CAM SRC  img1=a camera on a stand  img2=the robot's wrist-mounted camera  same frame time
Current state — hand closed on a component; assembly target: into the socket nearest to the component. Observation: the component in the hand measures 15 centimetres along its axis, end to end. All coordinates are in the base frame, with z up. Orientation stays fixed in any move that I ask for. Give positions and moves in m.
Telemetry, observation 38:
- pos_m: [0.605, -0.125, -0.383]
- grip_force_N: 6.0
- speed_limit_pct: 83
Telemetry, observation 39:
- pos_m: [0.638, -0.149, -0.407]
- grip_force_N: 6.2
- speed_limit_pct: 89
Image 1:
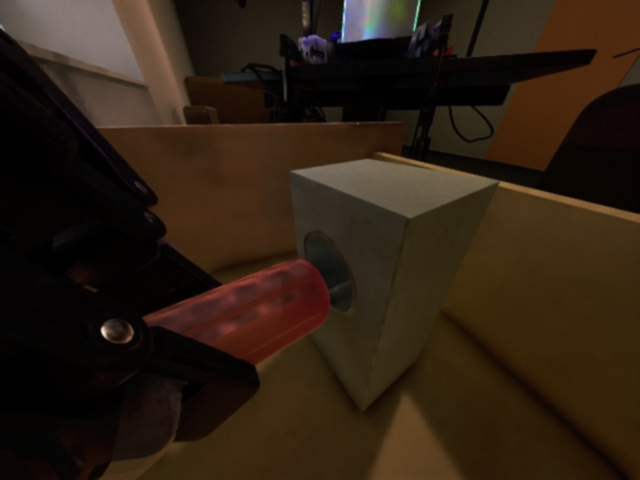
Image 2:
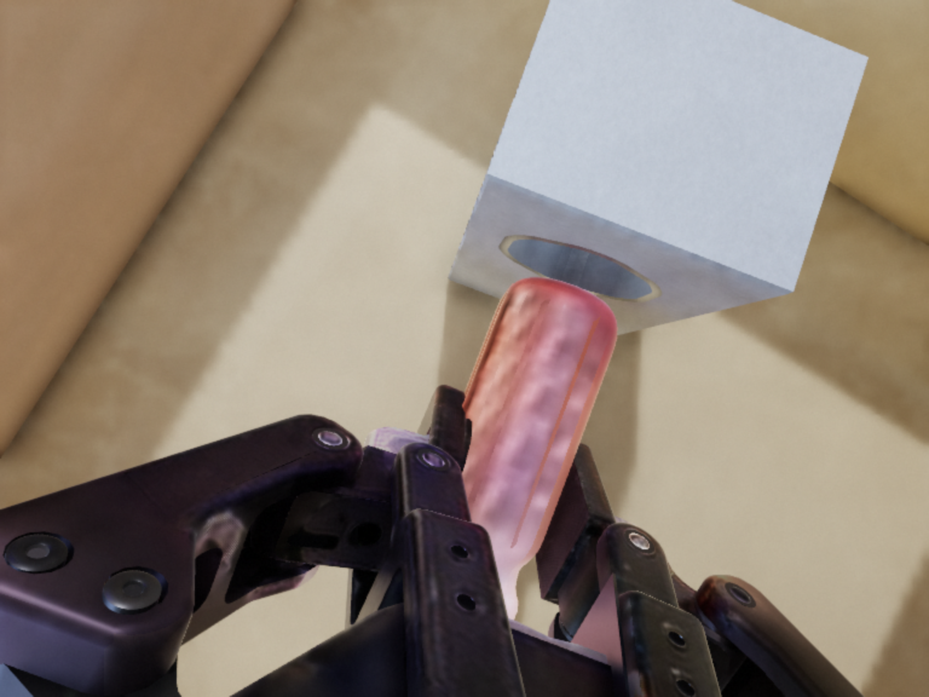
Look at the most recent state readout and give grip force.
6.2 N

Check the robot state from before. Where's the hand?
[0.638, -0.149, -0.407]
